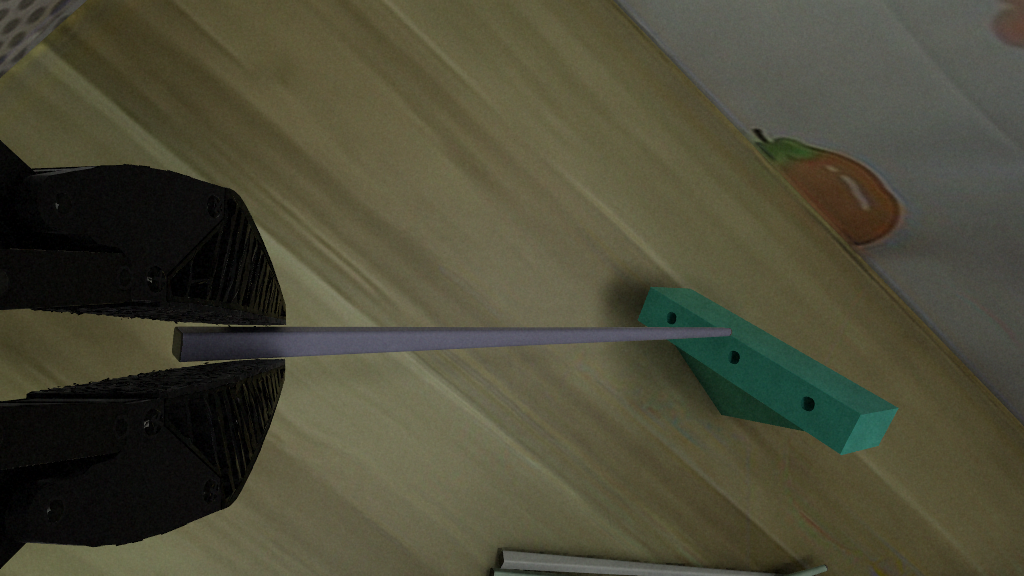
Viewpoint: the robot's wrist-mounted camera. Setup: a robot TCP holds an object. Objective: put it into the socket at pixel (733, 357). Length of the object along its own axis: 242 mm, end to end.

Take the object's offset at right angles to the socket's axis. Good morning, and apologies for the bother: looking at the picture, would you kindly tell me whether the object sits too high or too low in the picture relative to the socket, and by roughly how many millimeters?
Too high, by 12.3 mm
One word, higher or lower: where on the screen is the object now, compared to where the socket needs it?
higher
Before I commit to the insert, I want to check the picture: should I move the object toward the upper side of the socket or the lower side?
Move it toward the lower side in the picture.
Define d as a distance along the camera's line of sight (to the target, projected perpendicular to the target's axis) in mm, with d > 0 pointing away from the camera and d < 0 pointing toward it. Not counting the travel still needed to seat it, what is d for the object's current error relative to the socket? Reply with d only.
-10.1
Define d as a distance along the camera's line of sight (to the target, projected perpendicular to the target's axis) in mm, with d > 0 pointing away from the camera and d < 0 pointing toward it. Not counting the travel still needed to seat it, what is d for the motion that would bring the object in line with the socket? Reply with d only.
10.1
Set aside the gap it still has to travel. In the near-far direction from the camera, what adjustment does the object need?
Move it farther from the camera.
